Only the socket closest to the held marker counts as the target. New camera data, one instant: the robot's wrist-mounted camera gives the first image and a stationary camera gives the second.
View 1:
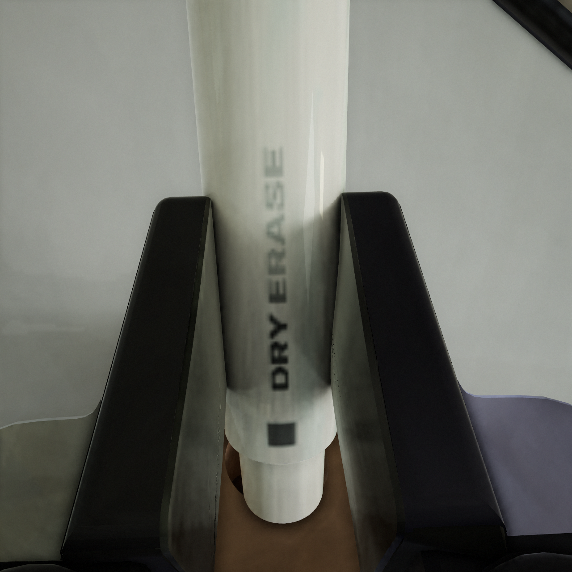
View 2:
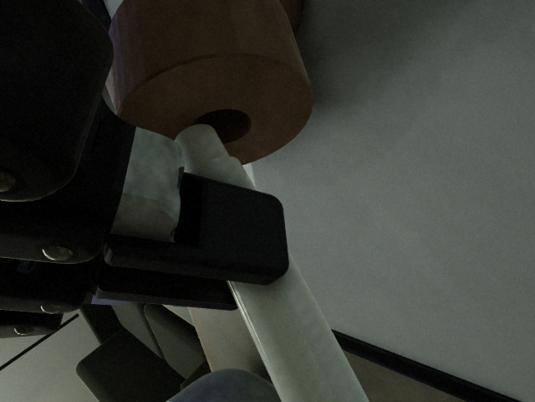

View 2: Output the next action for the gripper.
Tilt the held marker's back end 14° left and 2° farther from the camera, pivoting on its leading end. Shift the held marker 9 mm right and 4 mm farther from the camera. Then push it straight in.
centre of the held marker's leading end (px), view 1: (283, 492)
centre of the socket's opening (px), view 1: (277, 457)
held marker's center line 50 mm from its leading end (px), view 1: (274, 189)
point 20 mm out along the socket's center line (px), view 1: (291, 381)
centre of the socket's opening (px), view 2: (221, 128)
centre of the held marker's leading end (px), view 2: (193, 137)
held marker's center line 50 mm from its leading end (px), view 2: (269, 288)
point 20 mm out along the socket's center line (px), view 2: (233, 184)
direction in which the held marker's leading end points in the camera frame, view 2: [-0.46, -0.83, 0.31]
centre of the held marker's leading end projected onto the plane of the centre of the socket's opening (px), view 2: (191, 125)
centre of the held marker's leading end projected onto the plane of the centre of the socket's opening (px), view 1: (280, 507)
